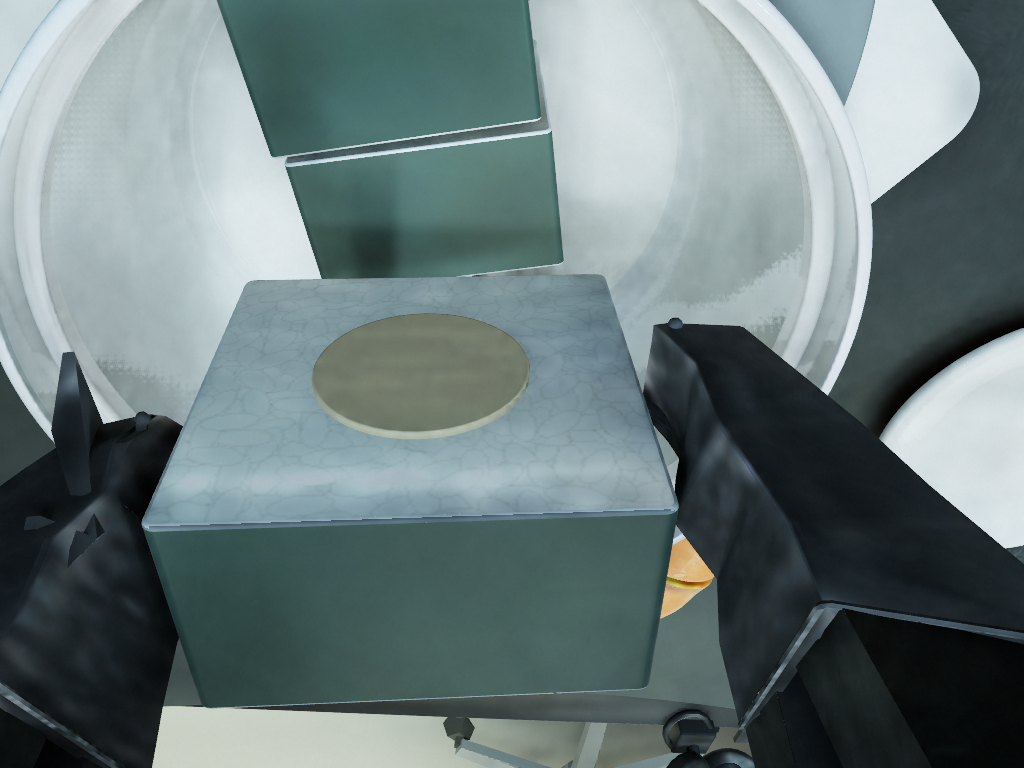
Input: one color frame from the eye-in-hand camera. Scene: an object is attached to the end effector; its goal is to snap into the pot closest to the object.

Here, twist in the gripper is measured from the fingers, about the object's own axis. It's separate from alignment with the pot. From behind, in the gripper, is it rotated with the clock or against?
with
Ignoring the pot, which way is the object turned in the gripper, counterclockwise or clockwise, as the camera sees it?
It's turned clockwise in the gripper.
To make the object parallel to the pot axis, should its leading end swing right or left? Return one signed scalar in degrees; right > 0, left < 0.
0
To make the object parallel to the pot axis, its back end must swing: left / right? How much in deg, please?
0°
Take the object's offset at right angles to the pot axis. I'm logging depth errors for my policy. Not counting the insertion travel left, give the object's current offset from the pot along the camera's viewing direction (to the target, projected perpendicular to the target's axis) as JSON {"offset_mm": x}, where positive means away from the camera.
{"offset_mm": -13.7}
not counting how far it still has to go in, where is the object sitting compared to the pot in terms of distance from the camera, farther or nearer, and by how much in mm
nearer, 13.7 mm
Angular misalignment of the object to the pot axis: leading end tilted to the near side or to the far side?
Far side
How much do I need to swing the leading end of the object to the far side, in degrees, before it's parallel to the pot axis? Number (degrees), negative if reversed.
-6
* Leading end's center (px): [431, 358]
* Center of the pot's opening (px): [440, 350]
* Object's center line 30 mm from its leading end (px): [424, 560]
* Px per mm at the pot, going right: 7.3
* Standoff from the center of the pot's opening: 18.8 mm
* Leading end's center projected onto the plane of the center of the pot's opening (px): [435, 265]
